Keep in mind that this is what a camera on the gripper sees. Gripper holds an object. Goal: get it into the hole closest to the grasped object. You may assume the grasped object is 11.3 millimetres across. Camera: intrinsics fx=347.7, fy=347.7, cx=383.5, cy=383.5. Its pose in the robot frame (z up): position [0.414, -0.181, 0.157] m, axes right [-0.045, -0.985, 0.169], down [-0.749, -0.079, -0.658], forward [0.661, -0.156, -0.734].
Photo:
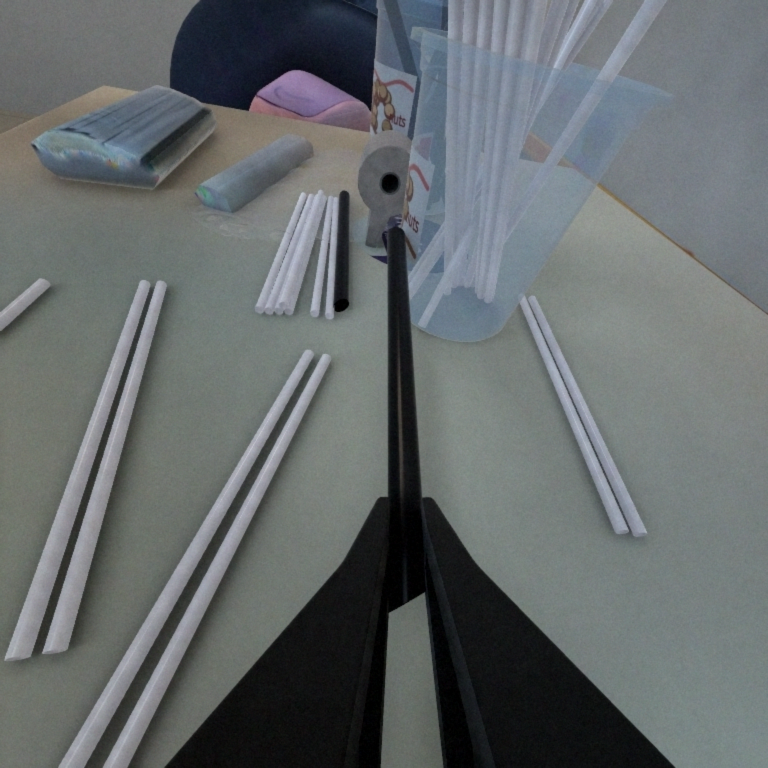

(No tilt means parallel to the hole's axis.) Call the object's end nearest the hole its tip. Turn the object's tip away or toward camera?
away

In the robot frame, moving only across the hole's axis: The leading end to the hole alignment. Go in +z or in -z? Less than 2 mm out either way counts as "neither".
neither

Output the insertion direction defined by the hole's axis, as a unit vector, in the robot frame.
[1.00, -0.05, 0.00]

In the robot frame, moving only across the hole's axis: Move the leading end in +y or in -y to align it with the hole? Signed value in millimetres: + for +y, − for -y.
+3

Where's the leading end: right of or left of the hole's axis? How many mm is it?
Right, 3 mm

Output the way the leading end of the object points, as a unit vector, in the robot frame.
[1.00, -0.04, 0.04]
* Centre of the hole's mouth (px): (390, 183)
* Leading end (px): (396, 235)
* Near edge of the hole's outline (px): (389, 174)
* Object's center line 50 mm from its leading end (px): (397, 281)
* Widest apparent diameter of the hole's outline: 19 px
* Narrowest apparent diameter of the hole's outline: 17 px
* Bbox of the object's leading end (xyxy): [387, 227, 405, 244]
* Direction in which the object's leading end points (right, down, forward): [0.01, -0.77, 0.64]
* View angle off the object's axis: 27°
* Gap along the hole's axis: 93 mm
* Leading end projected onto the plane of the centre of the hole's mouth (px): (394, 183)
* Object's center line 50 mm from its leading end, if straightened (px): (398, 278)
